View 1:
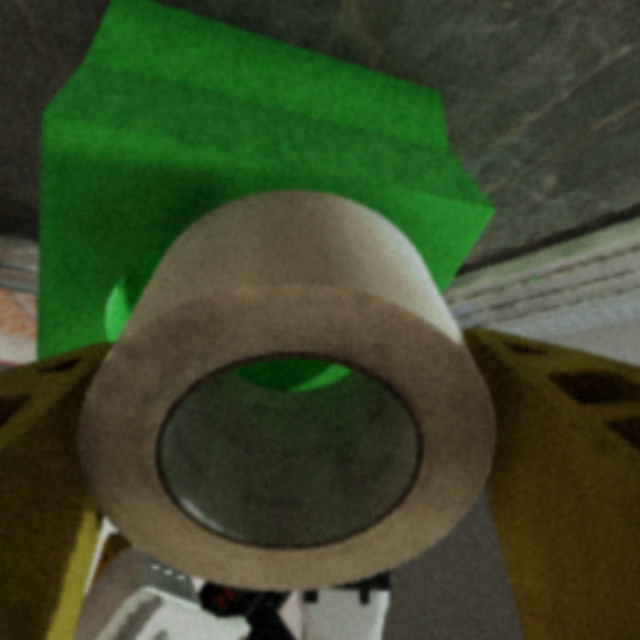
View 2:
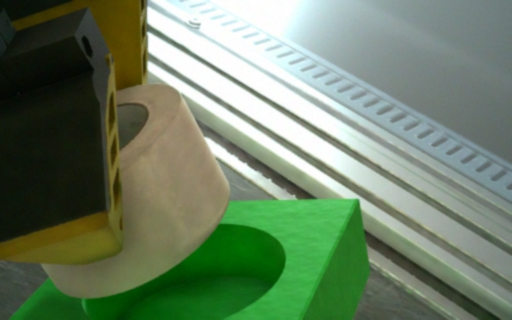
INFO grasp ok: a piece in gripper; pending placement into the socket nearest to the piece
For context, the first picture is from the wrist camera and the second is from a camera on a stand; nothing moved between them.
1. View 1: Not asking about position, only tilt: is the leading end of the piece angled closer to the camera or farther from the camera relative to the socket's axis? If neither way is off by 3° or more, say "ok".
Farther
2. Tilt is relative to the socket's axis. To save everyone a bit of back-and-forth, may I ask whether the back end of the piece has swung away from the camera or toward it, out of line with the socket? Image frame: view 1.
Toward
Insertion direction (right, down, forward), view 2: [0.18, 0.91, 0.38]
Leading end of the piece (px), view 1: (293, 322)
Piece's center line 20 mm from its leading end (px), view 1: (292, 385)
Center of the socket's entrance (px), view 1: (241, 326)
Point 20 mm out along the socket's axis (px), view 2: (170, 219)
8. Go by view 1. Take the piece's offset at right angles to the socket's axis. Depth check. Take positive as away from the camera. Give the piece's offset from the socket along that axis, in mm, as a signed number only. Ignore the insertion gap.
-13.4
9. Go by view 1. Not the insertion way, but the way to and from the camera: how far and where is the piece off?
13.4 mm too close to the camera
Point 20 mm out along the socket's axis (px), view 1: (242, 394)
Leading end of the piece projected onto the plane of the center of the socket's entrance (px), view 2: (149, 260)
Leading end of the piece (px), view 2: (141, 229)
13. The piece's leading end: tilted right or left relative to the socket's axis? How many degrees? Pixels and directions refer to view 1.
6° right
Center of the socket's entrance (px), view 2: (183, 273)
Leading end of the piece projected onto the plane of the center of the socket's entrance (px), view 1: (288, 285)
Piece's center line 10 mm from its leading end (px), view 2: (126, 206)
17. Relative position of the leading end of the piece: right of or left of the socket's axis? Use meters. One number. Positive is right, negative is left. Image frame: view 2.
-0.0100
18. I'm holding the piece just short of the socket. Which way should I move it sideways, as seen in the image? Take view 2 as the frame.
Right.
